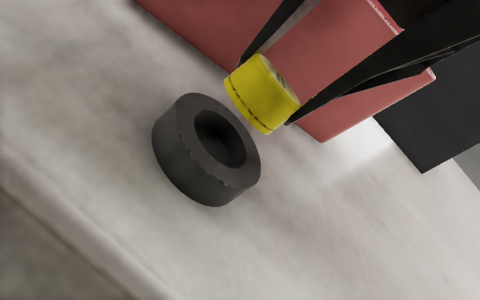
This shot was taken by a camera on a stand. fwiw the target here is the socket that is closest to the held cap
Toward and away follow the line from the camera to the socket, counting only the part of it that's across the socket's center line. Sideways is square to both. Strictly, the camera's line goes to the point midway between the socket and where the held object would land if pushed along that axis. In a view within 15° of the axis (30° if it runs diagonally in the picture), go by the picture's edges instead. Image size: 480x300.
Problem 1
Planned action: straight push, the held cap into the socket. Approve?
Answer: Not yet. Swing the held cap's rear end 12° to the near side, pivoting on its leading end. Shift the held cap 4 mm toward the bottom of the picture and 6 mm to the far side. Then guide it straight in.
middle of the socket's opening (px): [221, 138]
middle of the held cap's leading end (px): [247, 106]
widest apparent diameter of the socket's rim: 70 px
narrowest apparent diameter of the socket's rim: 36 px
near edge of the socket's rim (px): [206, 150]
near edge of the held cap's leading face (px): [239, 112]
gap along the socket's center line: 25 mm
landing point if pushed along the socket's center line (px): [211, 136]
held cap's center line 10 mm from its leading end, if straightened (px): [262, 93]
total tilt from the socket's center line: 12°
